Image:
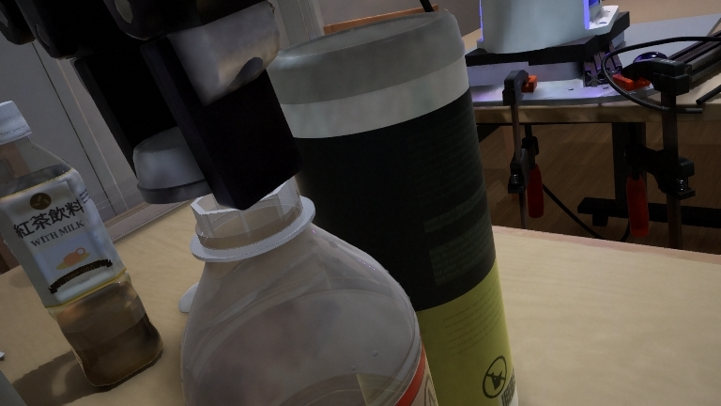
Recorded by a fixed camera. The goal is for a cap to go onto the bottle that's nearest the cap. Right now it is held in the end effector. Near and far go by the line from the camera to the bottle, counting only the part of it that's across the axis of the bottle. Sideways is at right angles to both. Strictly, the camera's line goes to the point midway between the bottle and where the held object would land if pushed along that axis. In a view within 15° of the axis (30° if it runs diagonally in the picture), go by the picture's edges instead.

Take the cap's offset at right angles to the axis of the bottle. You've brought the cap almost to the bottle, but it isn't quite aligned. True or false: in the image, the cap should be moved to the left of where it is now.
False
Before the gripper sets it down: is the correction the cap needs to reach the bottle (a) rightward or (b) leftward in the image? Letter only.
a
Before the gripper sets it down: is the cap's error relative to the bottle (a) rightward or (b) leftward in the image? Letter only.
b
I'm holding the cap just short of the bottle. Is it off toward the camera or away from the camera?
It's off away from the camera.
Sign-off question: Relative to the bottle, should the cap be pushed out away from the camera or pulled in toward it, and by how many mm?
In toward the camera, 7 mm
